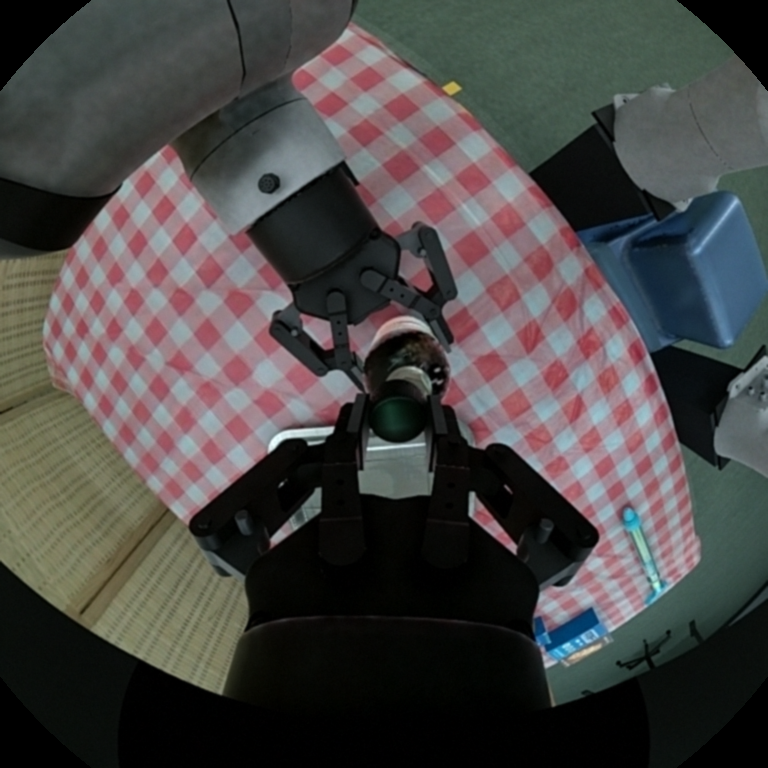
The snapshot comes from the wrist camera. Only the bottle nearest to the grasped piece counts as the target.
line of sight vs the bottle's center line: 19°
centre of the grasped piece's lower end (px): x=397, y=403
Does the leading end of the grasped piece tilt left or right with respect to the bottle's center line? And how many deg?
1° right
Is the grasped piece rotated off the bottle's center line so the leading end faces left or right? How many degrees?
1° right
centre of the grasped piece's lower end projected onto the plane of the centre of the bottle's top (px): x=397, y=397
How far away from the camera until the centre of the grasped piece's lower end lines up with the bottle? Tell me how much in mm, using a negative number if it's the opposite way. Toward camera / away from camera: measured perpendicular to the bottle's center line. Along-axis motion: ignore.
0.5
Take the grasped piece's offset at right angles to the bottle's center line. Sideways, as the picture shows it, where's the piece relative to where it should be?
Too far left
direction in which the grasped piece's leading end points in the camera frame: [0.05, -0.46, 0.89]
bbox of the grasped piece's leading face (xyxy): [370, 378, 425, 426]
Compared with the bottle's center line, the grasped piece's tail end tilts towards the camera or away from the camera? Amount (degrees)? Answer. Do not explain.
11° away
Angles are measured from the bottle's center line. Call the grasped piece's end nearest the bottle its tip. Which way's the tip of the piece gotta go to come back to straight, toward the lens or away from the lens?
Away
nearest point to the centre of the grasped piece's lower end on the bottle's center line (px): x=409, y=403
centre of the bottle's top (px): x=409, y=397
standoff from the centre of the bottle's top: 10.5 mm
